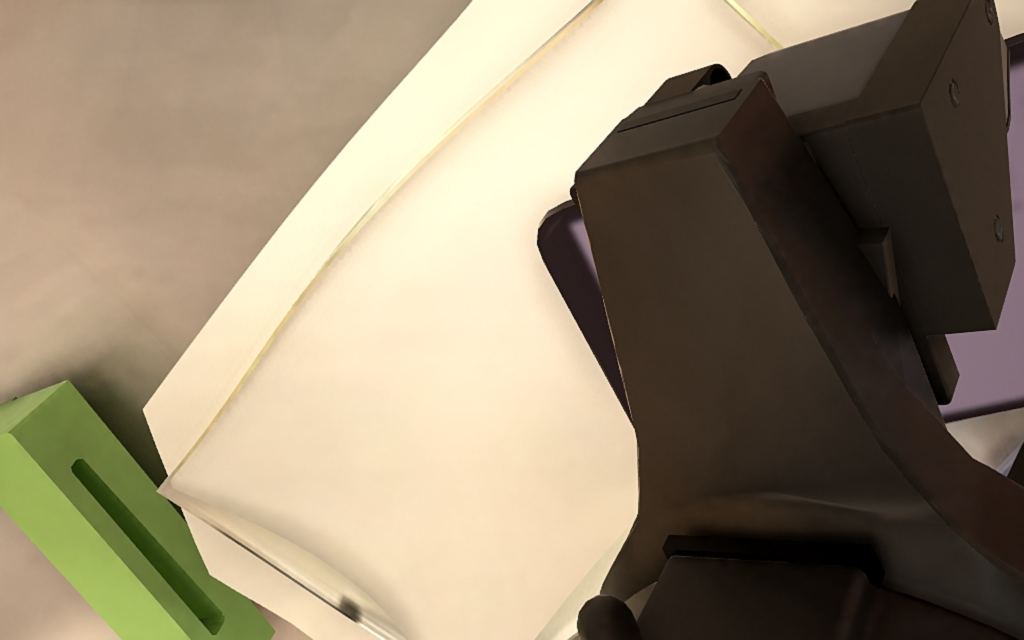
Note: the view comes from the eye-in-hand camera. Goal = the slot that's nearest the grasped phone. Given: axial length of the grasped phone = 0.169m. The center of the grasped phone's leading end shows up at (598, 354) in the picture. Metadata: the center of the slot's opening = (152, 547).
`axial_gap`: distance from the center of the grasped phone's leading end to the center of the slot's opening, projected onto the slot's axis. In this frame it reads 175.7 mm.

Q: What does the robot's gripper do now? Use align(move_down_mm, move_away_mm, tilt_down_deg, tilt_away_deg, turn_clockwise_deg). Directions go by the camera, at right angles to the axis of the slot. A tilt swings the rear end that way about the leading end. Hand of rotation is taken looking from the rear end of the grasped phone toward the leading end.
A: align(22.4, 3.8, 1, -3, 0)

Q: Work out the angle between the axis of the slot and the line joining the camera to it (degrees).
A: 36°

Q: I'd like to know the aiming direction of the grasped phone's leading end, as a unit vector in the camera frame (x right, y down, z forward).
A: [-0.84, 0.26, 0.47]

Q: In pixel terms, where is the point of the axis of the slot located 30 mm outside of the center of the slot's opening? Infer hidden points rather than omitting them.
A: (213, 534)

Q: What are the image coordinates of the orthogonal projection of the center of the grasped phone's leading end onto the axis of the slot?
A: (629, 448)

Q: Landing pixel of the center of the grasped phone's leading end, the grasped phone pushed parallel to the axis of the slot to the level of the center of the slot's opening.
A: (128, 480)
